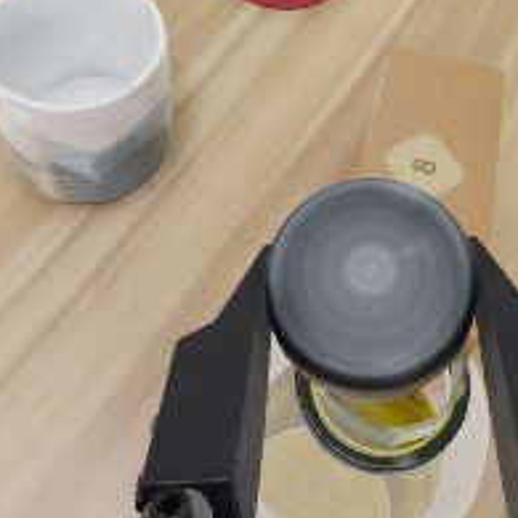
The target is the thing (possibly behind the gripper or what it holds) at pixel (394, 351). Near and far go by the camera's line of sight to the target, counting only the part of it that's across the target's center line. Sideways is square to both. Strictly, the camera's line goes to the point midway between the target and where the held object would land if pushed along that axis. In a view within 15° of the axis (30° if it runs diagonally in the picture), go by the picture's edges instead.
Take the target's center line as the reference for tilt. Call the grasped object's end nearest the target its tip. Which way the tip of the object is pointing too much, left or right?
It points too much to the right.
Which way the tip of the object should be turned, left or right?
It should be turned to the left.
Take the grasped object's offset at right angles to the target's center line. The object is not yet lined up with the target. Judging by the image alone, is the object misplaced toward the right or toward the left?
Toward the left
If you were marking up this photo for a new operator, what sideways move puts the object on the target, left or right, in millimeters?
Right, 9.5 mm
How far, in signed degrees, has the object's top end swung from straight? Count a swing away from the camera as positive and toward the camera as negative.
-10°
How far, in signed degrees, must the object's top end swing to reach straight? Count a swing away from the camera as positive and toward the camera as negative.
+10°
